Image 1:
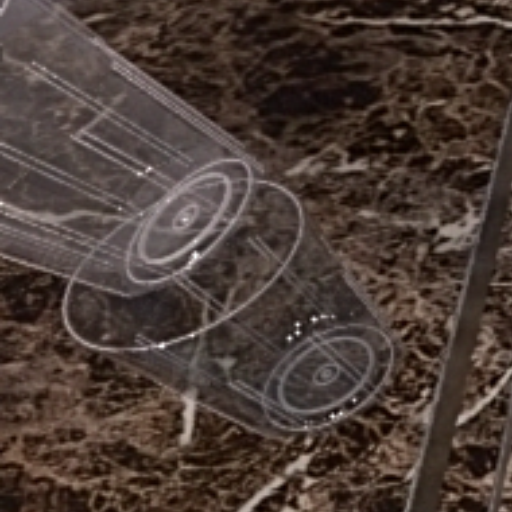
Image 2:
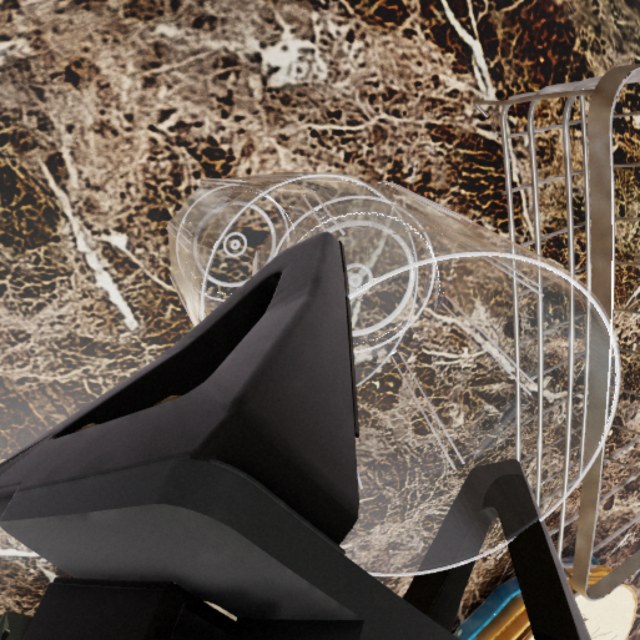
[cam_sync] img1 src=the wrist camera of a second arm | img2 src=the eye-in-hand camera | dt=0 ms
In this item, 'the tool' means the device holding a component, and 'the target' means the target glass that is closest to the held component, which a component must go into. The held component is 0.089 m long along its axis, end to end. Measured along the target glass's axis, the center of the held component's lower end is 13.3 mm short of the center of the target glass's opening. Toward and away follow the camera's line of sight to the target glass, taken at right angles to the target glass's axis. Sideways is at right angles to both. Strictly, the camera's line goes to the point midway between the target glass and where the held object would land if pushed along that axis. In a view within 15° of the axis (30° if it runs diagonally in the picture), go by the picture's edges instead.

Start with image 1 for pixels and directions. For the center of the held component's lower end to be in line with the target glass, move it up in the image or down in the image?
Down
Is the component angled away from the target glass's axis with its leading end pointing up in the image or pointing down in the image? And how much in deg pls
Up, 14°
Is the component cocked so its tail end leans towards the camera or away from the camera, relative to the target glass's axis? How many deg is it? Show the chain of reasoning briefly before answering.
If it were straight, the component would be seen about 57° from end-on
It's seen about 67° from end-on
Its tail end leans 67 - 57 = 10° away from the camera, so its leading end points towards the camera
Answer: Away, 10°
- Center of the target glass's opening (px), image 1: (186, 259)
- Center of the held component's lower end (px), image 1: (190, 219)
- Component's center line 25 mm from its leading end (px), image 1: (119, 183)
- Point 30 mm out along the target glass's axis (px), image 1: (125, 209)
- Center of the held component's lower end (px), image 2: (353, 277)
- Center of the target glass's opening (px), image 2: (317, 295)
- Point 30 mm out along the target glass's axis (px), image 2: (361, 322)
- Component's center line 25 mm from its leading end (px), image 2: (373, 310)
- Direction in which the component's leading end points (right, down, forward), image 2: [-0.18, -0.43, 0.88]
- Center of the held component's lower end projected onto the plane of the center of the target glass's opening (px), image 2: (335, 268)
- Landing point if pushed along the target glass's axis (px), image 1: (215, 241)
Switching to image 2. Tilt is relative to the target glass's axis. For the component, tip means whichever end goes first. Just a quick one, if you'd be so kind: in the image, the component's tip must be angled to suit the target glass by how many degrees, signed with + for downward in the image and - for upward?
+14°
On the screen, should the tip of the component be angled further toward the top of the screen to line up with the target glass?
No
